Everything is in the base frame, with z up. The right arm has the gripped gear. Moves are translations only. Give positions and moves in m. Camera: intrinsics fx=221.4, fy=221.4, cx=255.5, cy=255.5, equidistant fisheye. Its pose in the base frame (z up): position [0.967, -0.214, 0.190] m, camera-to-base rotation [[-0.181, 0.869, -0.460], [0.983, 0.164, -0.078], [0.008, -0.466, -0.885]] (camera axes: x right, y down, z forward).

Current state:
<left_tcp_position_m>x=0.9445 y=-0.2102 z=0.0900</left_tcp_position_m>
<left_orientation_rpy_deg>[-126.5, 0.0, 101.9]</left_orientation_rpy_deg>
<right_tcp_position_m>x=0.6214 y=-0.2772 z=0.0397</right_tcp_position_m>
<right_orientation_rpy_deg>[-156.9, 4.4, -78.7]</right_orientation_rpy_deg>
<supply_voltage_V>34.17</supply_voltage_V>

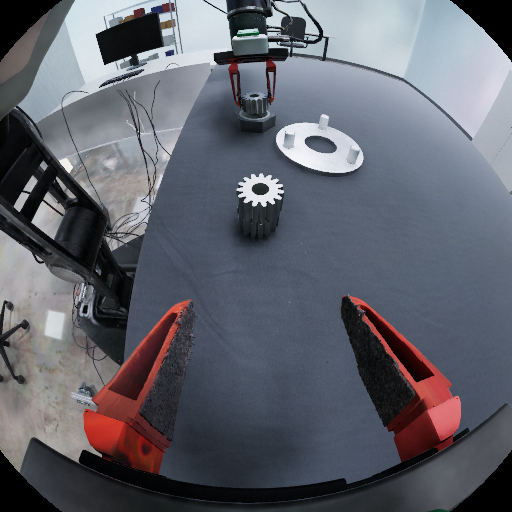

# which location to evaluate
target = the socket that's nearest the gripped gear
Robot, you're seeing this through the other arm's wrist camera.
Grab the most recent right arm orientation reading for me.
[-156.9, 4.4, -78.7]
